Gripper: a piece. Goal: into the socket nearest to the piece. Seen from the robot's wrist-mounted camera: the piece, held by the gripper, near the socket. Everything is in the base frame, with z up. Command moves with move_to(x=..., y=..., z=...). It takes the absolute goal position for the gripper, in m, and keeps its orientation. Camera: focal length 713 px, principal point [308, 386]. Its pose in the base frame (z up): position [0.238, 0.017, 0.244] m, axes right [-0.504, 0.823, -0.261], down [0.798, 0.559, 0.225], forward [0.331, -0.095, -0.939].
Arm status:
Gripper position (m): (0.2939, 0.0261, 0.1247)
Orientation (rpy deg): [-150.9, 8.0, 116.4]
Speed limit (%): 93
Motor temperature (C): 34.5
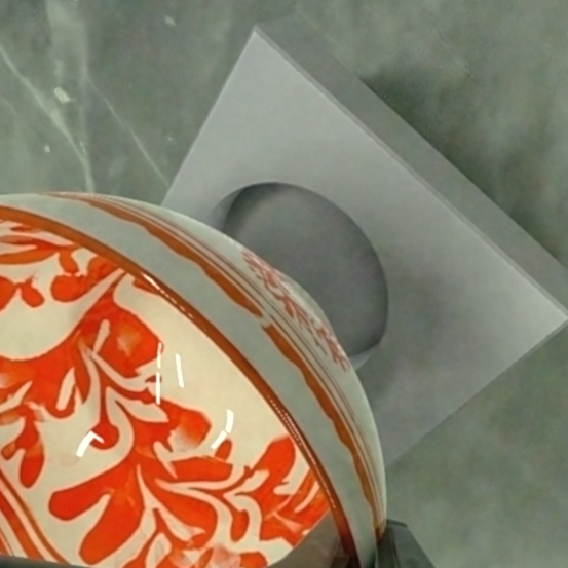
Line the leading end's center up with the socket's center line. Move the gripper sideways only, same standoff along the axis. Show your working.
Now at (0.2939, 0.0261, 0.1247)
Move by (-0.0126, -0.0017, 0.0049)
x: 0.2939 - 0.0126 = 0.2813
y: 0.0261 - 0.0017 = 0.0244
z: 0.1247 + 0.0049 = 0.1296
Answer: move_to(x=0.2813, y=0.0244, z=0.1296)
